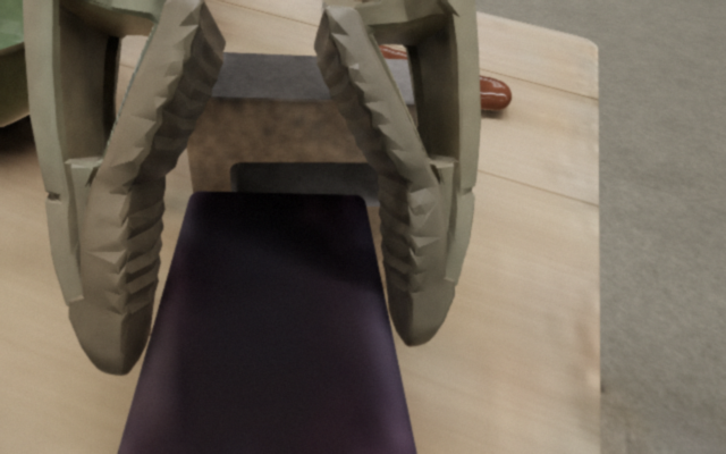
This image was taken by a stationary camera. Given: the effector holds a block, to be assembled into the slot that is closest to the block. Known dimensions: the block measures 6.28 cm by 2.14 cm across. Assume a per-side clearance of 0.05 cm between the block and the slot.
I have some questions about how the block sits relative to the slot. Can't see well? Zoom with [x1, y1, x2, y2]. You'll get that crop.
[60, 54, 460, 454]
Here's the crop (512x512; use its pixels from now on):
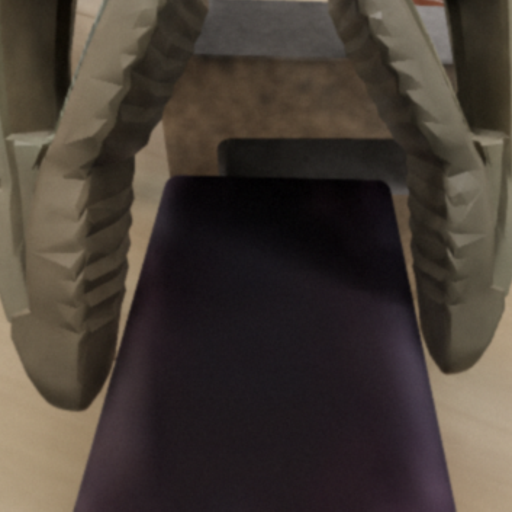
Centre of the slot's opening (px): (325, 168)
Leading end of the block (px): (280, 203)
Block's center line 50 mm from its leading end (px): (276, 329)
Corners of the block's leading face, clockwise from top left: (169, 171), (387, 177), (380, 231), (175, 228)
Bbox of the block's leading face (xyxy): [169, 171, 387, 231]
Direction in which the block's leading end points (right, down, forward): [-0.11, -0.60, 0.79]
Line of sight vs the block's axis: 36 deg
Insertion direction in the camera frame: [-0.15, -0.68, 0.71]
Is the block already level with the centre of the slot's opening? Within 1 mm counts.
No
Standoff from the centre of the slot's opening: 12.4 mm
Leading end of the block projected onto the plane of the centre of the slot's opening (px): (279, 176)
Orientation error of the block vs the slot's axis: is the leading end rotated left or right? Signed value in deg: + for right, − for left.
3
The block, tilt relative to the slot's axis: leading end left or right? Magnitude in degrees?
Right, 3 deg
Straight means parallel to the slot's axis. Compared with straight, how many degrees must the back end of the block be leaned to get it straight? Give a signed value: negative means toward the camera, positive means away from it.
+6°
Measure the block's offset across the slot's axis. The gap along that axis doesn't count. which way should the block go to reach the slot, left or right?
right
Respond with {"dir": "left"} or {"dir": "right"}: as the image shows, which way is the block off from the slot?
{"dir": "left"}
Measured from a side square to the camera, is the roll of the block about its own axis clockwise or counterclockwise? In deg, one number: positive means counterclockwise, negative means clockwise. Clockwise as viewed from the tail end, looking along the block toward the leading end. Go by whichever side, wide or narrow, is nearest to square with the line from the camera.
1
